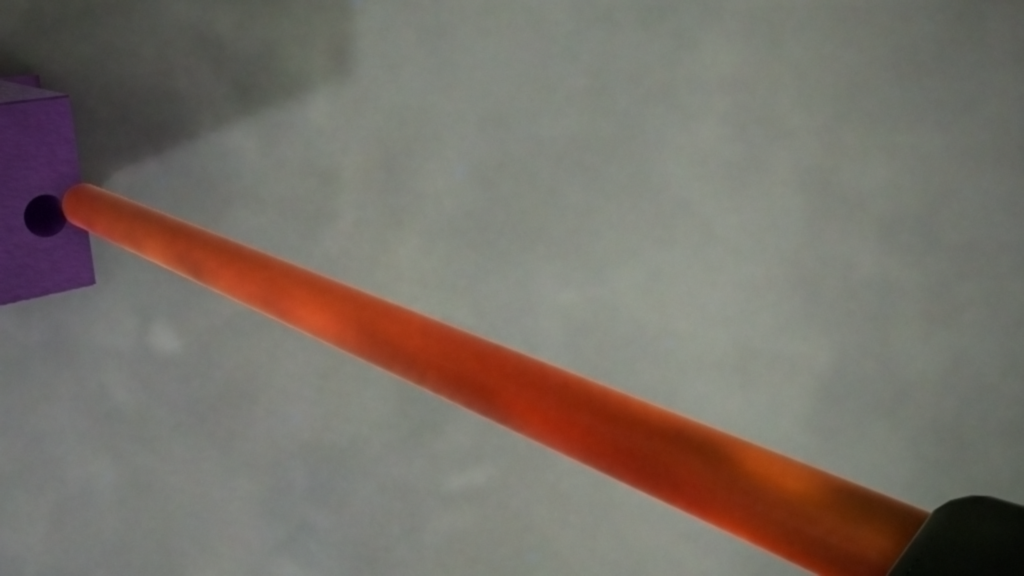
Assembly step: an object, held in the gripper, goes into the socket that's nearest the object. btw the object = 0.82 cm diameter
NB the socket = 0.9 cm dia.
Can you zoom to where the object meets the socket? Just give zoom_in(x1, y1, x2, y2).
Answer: zoom_in(0, 60, 190, 250)
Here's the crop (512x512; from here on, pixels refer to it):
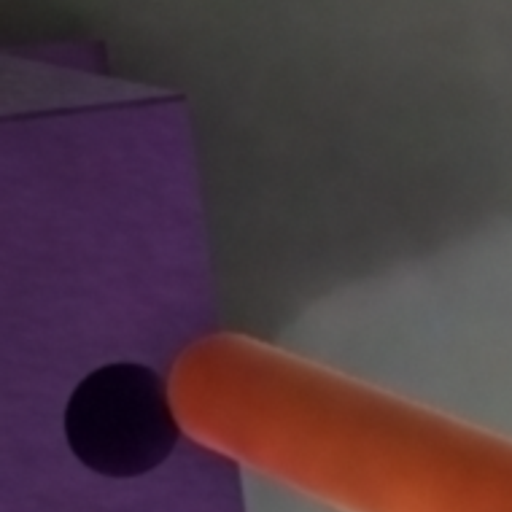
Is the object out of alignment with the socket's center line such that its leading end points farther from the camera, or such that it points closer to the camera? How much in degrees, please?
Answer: Farther, 1 degree
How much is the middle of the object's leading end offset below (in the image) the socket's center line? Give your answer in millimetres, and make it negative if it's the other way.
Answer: -4.8
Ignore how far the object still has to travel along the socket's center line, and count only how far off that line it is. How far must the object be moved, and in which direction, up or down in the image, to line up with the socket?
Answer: 4.8 mm down
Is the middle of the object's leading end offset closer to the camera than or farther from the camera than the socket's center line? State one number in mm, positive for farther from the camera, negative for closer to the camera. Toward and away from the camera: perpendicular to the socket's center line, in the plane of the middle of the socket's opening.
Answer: -4.2
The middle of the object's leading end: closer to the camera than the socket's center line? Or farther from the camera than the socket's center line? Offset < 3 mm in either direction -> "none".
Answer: Closer
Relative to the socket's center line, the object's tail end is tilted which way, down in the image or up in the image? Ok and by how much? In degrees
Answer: Down, 1 degree
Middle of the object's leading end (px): (223, 389)
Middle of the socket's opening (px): (124, 420)
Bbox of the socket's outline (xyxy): [64, 362, 182, 477]
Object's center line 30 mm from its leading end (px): (393, 463)
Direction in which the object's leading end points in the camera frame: [-0.63, -0.21, 0.75]
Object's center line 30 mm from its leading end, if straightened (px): (406, 459)
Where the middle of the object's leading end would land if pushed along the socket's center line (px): (98, 341)
